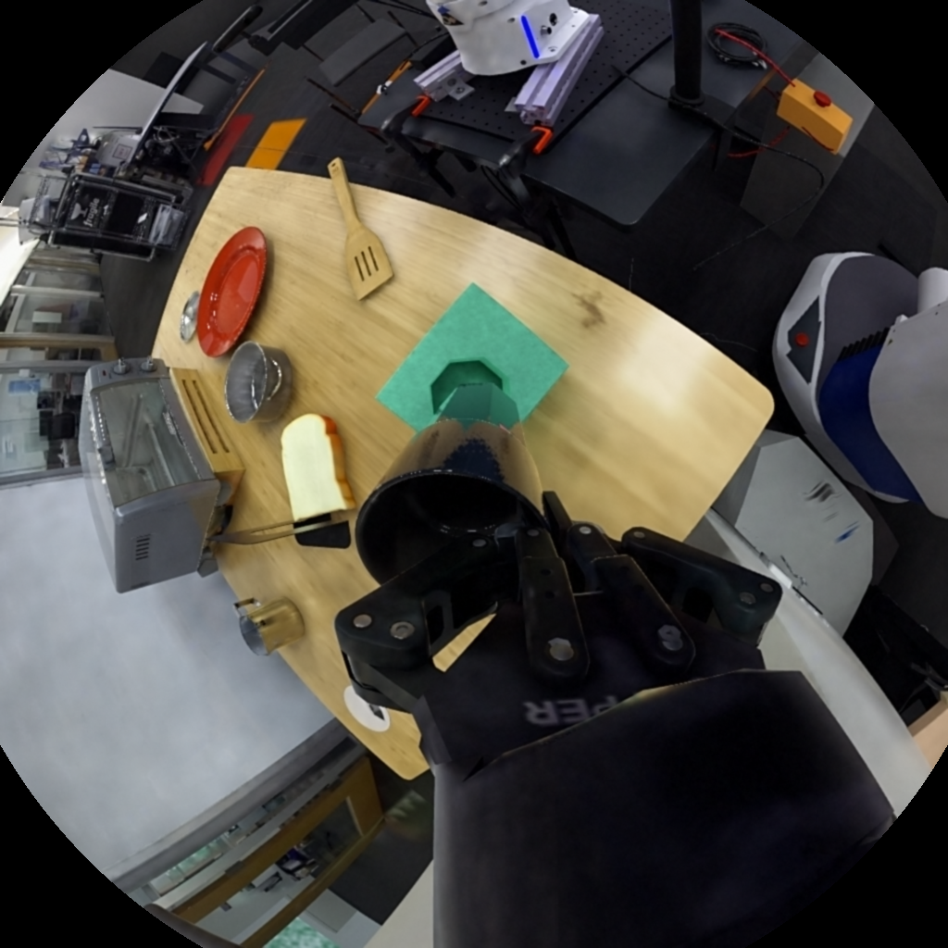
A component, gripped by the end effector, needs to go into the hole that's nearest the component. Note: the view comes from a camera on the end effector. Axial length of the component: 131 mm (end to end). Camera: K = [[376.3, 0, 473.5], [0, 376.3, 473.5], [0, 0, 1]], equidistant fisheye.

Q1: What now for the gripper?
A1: Tilt the component's back end 9° right and 18° up in the image, pivoting on its leading end. Move the component 4 mm left and 13 mm up in the image. Then guide it straight in.
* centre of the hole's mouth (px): (470, 398)
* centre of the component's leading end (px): (479, 418)
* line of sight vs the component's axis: 24°
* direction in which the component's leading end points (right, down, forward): [0.09, -0.52, 0.85]
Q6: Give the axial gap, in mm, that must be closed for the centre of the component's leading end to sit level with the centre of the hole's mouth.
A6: Can't tell exactly when looking along the axis: about 11 to 40 mm. A look from the side would settle it.
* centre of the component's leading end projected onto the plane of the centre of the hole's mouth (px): (476, 415)
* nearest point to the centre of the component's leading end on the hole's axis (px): (473, 399)
